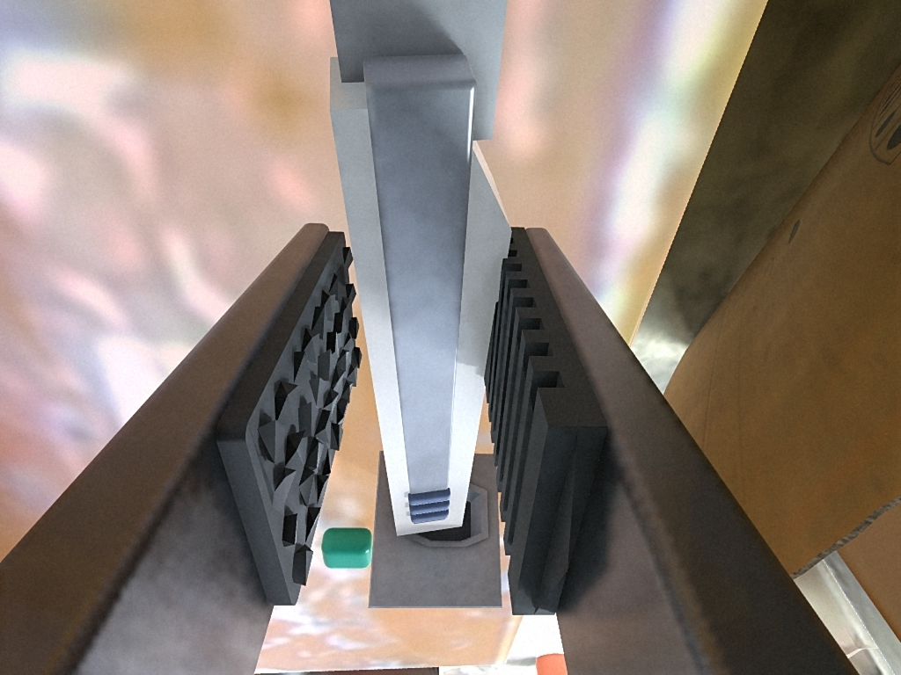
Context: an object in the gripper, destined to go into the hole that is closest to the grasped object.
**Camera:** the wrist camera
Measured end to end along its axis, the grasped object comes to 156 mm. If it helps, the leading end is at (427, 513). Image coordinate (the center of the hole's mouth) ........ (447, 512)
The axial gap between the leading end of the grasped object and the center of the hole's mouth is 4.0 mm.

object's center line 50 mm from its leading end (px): (425, 440)
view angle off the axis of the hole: 7.5°
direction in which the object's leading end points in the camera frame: [-0.03, 0.61, 0.79]
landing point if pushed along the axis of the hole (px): (426, 515)
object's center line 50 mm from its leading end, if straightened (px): (441, 490)

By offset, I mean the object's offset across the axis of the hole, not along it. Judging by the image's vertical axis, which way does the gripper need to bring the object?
Up

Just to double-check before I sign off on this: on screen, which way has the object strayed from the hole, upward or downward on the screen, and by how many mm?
Downward, 0.7 mm

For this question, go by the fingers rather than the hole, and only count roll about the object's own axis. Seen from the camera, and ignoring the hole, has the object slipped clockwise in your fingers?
No

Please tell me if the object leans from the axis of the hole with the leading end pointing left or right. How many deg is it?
right, 3.9°

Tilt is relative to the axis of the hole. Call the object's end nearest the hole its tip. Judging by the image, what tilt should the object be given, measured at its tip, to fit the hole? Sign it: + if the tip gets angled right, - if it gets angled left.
-3.9°

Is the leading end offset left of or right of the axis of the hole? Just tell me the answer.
left

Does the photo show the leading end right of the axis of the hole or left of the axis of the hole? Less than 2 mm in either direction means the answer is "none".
left

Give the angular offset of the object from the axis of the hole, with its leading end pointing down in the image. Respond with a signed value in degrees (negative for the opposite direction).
11.9

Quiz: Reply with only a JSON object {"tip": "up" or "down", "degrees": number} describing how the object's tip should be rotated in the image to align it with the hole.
{"tip": "up", "degrees": 11.9}
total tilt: 12.5°
